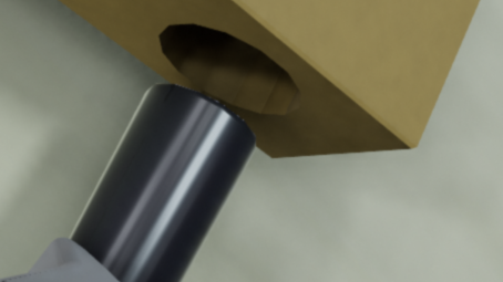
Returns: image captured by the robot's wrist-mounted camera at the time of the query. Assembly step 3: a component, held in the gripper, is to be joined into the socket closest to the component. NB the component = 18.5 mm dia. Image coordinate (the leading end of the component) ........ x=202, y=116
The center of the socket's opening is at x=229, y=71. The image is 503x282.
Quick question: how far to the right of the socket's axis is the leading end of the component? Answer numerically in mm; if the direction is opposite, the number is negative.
-0.4
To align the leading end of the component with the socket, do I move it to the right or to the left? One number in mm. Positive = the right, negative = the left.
0.4
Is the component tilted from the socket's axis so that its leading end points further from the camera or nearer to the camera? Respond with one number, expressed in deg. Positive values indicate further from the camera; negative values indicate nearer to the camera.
-0.4
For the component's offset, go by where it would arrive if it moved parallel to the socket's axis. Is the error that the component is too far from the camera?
Yes
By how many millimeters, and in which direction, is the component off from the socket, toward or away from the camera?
5.8 mm away from the camera
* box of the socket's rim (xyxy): [159, 24, 300, 114]
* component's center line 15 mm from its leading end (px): x=156, y=202
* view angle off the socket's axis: 66.8°
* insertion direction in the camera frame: [0.43, -0.85, 0.29]
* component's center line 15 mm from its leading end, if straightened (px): x=157, y=203
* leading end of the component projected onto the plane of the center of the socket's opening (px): x=219, y=84
